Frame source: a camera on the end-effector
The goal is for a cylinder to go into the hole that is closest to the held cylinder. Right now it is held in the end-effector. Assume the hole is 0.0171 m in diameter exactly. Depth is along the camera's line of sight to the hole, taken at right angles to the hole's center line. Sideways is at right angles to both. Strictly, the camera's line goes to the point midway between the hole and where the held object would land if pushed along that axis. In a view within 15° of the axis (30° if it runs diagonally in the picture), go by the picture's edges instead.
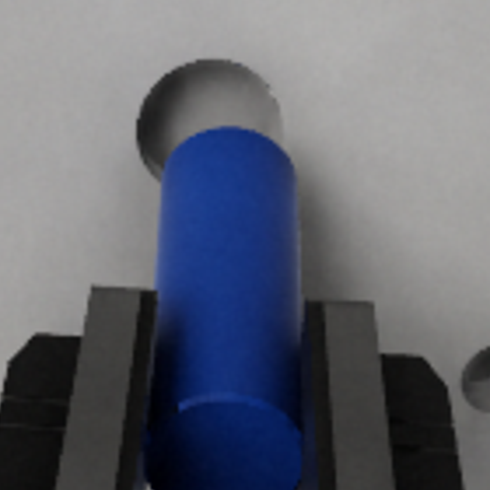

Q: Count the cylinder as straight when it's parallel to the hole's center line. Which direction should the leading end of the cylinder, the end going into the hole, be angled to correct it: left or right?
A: left
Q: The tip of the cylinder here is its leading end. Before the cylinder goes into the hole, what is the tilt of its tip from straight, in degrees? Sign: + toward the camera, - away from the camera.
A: +10°
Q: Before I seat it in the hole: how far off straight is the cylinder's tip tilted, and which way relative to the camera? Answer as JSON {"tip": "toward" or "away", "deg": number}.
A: {"tip": "toward", "deg": 10}
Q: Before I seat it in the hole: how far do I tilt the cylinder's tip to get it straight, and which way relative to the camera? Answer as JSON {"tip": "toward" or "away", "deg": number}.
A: {"tip": "away", "deg": 10}
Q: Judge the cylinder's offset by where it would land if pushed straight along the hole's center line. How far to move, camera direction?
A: 6.1 mm toward the camera.
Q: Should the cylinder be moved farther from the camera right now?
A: No
